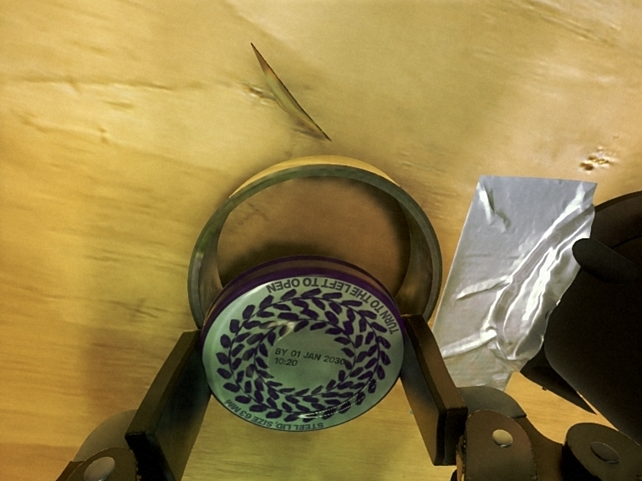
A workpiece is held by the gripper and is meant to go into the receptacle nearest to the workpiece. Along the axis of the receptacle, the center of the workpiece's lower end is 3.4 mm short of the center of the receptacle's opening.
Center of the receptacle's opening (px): (317, 293)
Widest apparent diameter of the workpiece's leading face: 199 px
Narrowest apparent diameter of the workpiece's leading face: 157 px
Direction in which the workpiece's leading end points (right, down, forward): [-0.08, -0.40, 0.91]
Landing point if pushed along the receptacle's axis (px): (304, 335)
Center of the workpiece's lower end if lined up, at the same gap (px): (318, 299)
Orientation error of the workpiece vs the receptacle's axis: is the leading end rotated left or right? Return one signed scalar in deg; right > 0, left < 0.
-0.2
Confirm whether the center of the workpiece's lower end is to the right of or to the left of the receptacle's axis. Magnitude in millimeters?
Left, 5.6 mm
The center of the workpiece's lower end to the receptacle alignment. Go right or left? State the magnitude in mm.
Right, 5.6 mm
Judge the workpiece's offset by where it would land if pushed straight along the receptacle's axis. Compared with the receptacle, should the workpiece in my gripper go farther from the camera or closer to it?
It should go closer to the camera.
